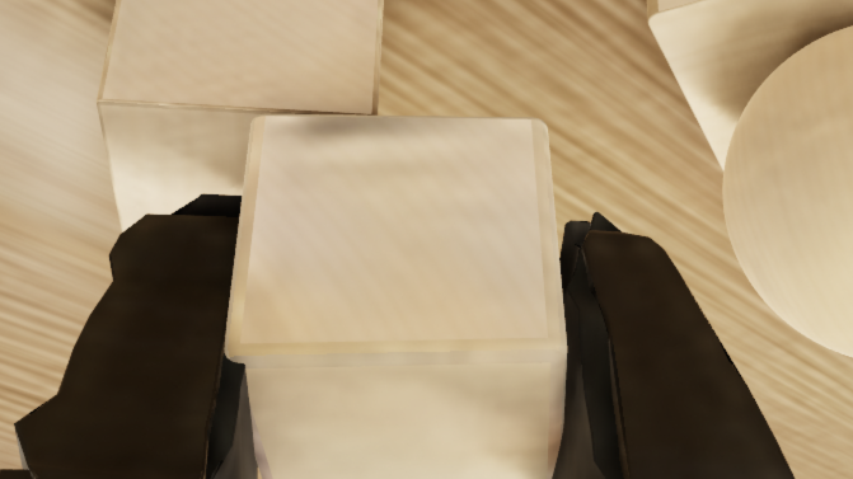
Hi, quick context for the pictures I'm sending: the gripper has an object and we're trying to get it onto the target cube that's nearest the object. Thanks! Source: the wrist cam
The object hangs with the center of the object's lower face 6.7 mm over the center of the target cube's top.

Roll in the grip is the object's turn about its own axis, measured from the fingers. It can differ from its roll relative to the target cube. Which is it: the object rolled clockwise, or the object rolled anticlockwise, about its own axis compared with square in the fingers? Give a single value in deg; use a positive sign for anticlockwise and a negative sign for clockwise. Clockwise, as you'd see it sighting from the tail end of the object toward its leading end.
5
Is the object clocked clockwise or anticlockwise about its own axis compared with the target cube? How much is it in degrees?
anticlockwise, 7°
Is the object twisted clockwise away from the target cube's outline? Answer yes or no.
No
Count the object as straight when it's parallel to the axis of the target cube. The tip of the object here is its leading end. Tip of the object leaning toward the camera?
No
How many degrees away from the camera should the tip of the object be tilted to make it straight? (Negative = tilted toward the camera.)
-7°
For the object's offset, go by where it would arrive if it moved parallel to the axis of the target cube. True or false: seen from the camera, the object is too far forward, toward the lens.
True
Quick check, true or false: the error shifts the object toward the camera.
True
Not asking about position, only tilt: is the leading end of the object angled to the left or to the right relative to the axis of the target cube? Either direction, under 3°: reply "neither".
neither
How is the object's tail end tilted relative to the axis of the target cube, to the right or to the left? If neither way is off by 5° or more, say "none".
none
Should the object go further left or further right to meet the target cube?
left
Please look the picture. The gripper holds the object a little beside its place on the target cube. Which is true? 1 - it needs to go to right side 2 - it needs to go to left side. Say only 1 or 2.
2
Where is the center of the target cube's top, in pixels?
(240,182)
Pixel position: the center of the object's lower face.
(408,205)
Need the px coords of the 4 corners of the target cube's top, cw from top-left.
(93,101), (377,117), (362,250), (121,239)
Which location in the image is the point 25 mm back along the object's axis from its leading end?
(404,402)
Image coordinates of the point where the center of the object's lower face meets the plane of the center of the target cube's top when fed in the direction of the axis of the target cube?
(408,156)
